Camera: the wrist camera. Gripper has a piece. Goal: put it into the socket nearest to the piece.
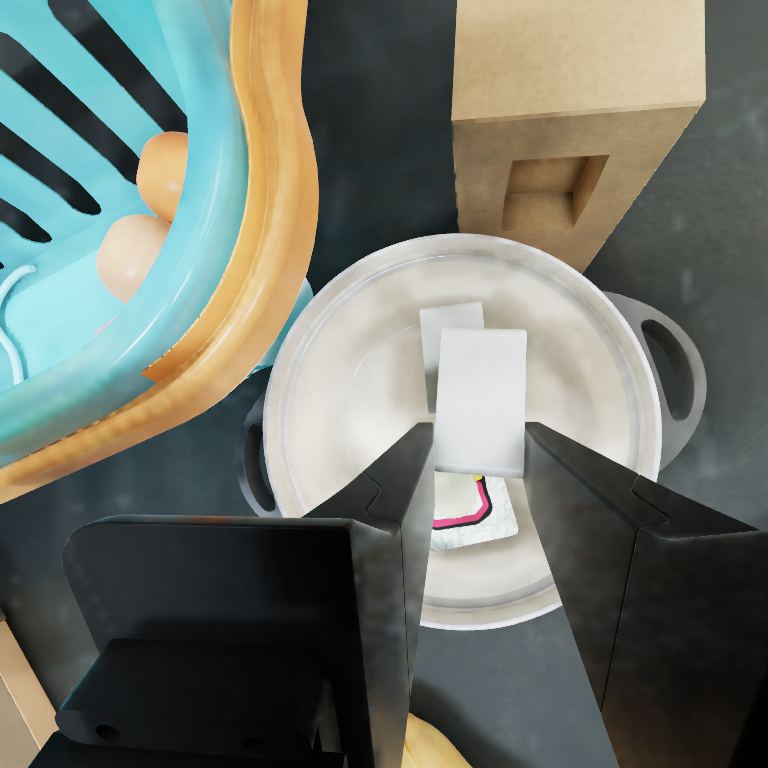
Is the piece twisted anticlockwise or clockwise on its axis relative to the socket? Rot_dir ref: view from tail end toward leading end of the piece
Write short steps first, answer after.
Across its leading end, its midline runs from (443, 345) to (516, 348)
Matched to the socket, that would run from (443, 345) to (517, 347)
So it's rolled about 2° clockwise
Answer: Clockwise
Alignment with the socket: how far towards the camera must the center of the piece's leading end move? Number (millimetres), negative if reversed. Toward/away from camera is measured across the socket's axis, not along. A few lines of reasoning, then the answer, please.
Leading end at (479, 346), socket at (546, 199)
Gap along the axis ≈ 41.7 mm
Pushed straight in, it lands at (485, 210)
Its miss has a component of 6.6 px further from the camera
Scale that way ≈ 1.75 px/mm
Offset = 6.6 / 1.75 = 3.8 mm
Answer: 3.8
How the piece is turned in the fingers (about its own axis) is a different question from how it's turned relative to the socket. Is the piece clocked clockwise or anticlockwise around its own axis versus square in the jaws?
Anticlockwise
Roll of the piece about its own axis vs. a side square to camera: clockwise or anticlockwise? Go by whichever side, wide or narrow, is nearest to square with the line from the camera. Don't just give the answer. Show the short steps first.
Across its leading end, its midline runs from (443, 345) to (516, 348)
Square to the camera, that would run from (443, 345) to (517, 347)
So it's rolled about 2° clockwise
Answer: Clockwise
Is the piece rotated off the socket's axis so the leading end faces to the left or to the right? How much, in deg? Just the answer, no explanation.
0 deg
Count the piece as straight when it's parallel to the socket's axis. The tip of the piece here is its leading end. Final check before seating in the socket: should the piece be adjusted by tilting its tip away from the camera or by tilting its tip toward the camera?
It should be adjusted by tilting its tip 6° toward the camera.
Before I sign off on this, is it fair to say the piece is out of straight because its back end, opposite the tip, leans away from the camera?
No
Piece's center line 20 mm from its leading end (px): (476, 414)
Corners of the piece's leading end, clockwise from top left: (441, 324), (527, 327), (509, 363), (444, 361)
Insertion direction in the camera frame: [0.06, -0.99, 0.10]
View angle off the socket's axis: 62 deg
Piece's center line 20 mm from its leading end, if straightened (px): (476, 415)
